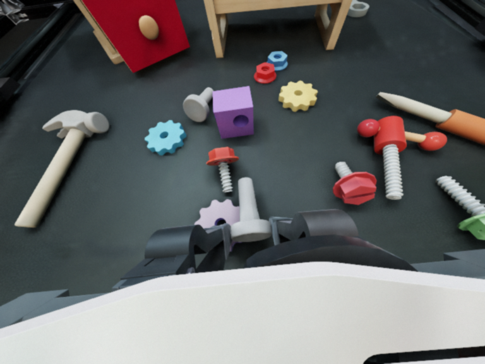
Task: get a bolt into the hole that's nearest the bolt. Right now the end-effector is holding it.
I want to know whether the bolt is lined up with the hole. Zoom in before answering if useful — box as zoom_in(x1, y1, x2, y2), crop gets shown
zoom_in(170, 80, 330, 240)
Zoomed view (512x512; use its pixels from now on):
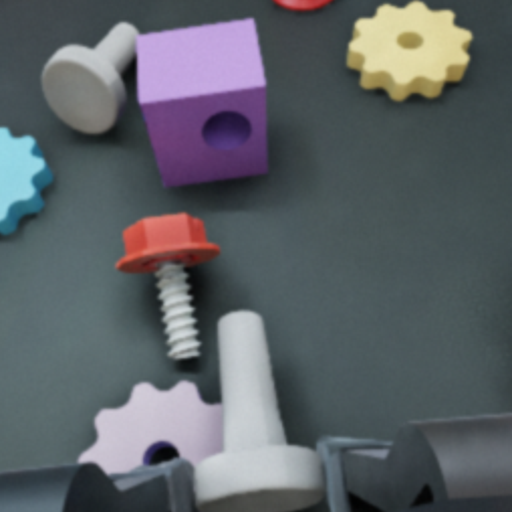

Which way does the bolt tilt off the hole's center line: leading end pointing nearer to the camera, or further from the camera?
Further

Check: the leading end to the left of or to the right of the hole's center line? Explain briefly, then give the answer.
Leading end at [240, 322], hole at [226, 131]
Gap along the axis ≈ 76.1 mm
Pushed straight in, it lands at [217, 141]
Its miss has a component of 9.9 px to the left
Scale that way ≈ 2.67 px/mm
Offset = 9.9 / 2.67 = 3.7 mm
Answer: Left

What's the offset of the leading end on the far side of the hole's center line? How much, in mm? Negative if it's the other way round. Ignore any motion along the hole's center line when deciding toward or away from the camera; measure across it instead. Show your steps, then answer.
Leading end at [240, 322], hole at [226, 131]
Gap along the axis ≈ 76.1 mm
Pushed straight in, it lands at [217, 141]
Its miss has a component of 8.5 px further from the camera
Scale that way ≈ 2.04 px/mm
Offset = 8.5 / 2.04 = 4.2 mm
Answer: +4.2

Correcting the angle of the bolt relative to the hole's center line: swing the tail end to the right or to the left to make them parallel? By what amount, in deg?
0°
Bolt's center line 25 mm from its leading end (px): [248, 396]
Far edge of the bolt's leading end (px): [241, 334]
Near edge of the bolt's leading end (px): [238, 310]
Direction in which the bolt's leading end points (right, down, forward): [-0.09, -0.85, 0.52]
